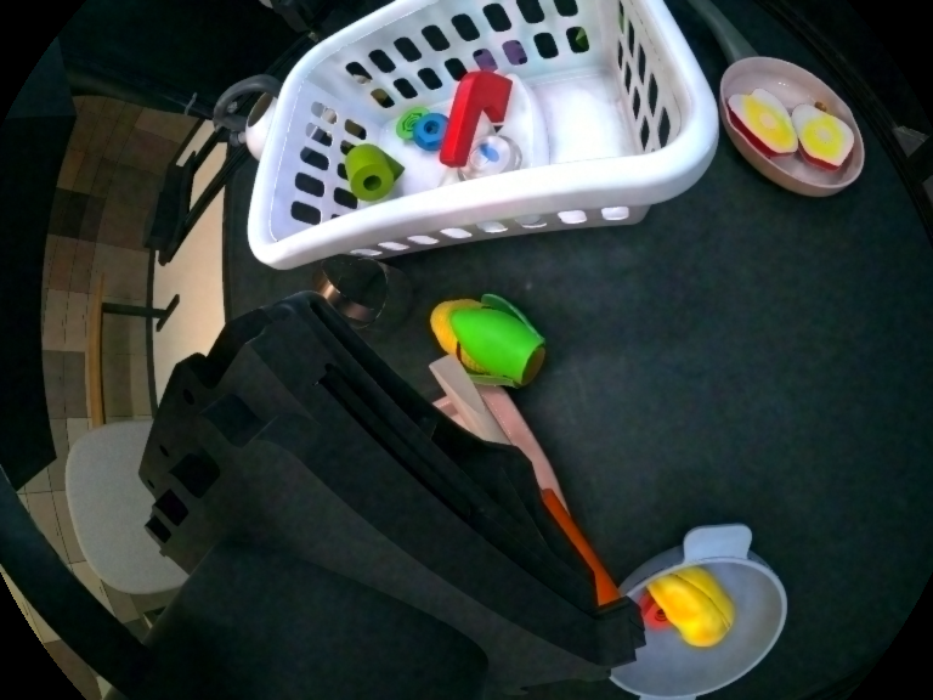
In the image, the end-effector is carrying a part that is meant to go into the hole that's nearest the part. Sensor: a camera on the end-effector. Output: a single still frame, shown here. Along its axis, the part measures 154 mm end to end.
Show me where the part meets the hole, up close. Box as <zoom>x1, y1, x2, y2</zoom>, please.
<zoom>190, 50, 630, 490</zoom>
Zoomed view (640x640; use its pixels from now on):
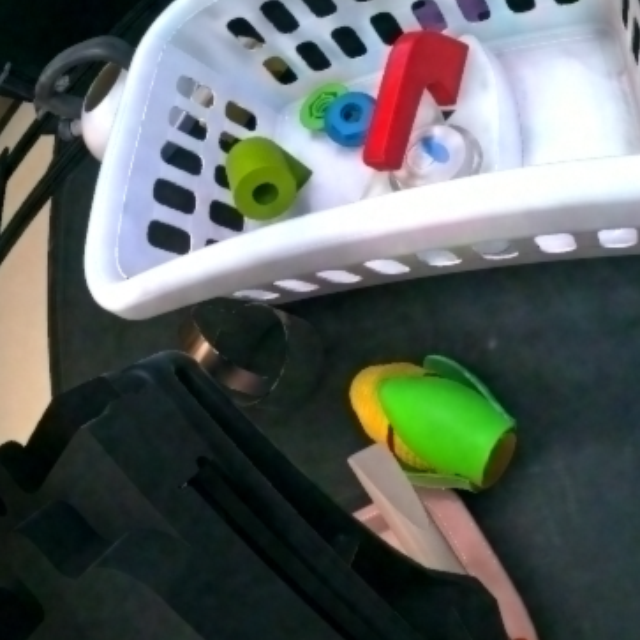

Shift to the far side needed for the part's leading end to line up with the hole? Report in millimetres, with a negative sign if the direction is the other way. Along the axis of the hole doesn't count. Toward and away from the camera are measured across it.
-2

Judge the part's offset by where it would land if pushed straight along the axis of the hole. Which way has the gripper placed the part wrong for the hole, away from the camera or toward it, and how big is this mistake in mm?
Away from the camera, 2 mm.

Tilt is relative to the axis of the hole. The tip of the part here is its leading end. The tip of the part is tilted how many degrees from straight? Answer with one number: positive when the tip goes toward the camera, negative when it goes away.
+18.1°

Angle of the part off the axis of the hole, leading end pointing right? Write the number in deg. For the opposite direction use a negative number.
-10.1

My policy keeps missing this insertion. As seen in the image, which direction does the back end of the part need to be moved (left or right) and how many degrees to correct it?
Left, 10.1 degrees
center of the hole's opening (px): [265, 193]
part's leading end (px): [364, 449]
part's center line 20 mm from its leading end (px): [399, 504]
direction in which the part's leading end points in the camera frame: [-0.54, -0.83, 0.18]
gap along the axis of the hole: 157 mm
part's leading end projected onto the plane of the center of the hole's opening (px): [267, 196]
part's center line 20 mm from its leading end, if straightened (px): [387, 505]
